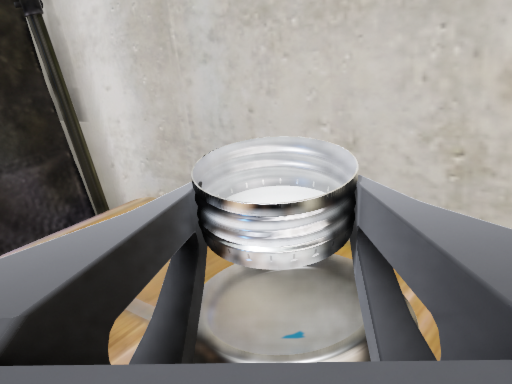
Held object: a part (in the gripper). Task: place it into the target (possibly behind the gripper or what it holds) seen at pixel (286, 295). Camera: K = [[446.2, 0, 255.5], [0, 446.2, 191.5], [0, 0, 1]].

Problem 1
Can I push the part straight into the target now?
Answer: Not yet. Tilt the part's top 3° left and 7° to the far side, pivoting on its bottom. Then slide it straight in.
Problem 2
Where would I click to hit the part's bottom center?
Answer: [277, 226]
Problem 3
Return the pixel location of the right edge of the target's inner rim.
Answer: [371, 285]
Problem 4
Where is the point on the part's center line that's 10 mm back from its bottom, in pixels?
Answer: [275, 191]
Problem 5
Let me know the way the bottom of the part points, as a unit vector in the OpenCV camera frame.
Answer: [0.07, 0.89, 0.45]
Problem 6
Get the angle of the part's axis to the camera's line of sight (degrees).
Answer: 59
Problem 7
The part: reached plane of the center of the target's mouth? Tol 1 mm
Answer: No
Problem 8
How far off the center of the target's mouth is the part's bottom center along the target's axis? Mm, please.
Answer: 19.8 mm
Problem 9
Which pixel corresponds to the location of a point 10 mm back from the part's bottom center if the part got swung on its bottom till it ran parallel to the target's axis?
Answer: [272, 189]
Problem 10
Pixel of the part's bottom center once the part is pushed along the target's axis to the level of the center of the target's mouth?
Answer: [285, 294]
